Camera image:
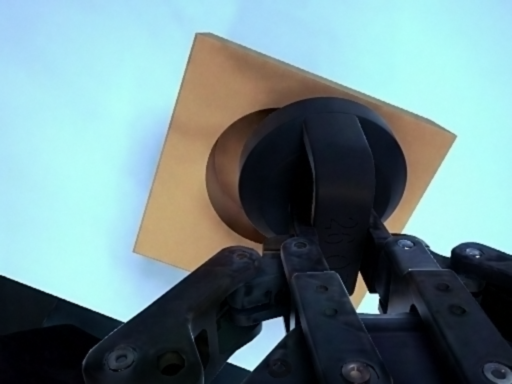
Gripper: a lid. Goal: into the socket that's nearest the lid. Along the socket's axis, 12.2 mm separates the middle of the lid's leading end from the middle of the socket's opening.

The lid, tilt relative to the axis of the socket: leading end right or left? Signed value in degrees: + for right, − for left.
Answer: -2
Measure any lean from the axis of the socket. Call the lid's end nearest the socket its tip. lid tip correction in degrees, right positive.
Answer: 2
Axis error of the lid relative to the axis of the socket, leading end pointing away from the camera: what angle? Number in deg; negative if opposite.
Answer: -16
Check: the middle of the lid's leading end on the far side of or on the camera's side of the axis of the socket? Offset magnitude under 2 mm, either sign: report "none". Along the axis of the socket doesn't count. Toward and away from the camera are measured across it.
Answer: Camera's side
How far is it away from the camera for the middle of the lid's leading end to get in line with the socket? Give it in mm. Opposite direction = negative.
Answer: 7.8
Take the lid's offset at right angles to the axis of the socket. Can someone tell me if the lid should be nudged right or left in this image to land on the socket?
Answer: It should be nudged left.
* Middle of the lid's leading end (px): [317, 170]
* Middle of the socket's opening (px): [278, 181]
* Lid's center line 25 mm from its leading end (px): [325, 203]
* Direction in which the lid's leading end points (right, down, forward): [-0.02, -0.60, 0.80]
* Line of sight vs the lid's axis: 35°
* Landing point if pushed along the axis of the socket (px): [315, 162]
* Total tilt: 16°
